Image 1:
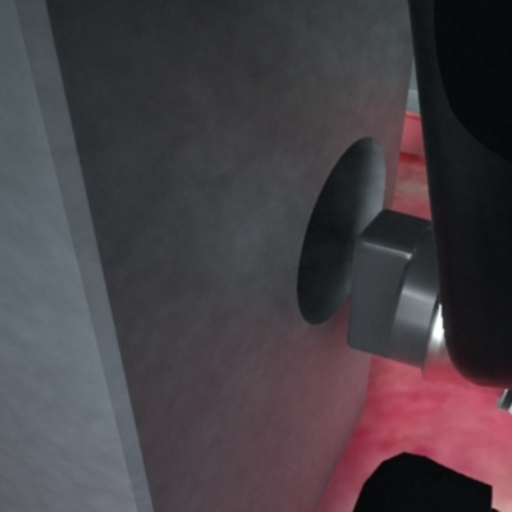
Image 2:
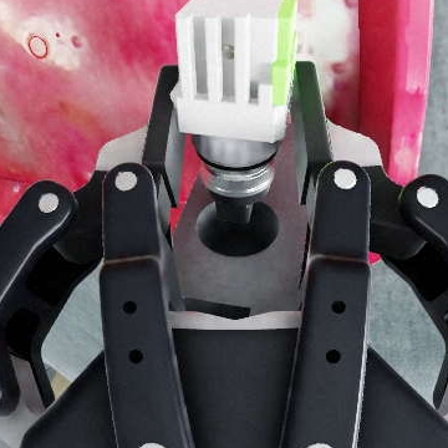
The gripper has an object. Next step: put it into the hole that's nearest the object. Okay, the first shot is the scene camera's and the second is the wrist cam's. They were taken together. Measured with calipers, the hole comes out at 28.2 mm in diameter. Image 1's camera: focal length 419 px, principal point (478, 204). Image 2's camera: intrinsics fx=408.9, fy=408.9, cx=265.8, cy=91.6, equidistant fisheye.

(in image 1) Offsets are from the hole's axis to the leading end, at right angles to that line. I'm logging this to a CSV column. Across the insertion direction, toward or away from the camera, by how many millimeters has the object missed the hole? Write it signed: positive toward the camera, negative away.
-6.4
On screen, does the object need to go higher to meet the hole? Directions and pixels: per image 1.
Yes
